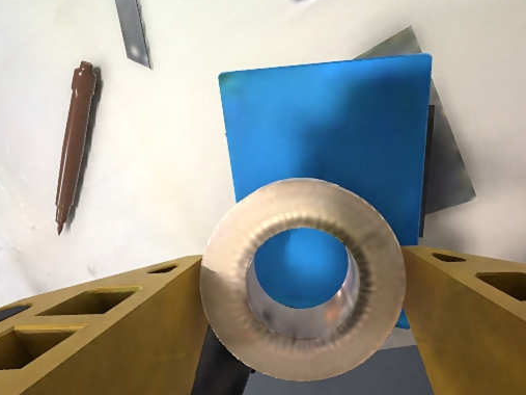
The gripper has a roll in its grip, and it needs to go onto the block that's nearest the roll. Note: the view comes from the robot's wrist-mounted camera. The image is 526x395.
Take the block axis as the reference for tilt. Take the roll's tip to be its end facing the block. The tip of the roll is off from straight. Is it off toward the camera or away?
away

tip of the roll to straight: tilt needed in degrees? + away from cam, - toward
-16.5°

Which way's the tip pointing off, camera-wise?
Away from the camera.

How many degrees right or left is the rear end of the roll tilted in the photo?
8.9° right.

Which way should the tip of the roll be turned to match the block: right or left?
Right

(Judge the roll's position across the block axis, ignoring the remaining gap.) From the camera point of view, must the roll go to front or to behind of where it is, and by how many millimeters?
To front, 10.9 mm

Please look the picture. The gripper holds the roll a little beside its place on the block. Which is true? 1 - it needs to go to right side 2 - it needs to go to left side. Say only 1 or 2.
1
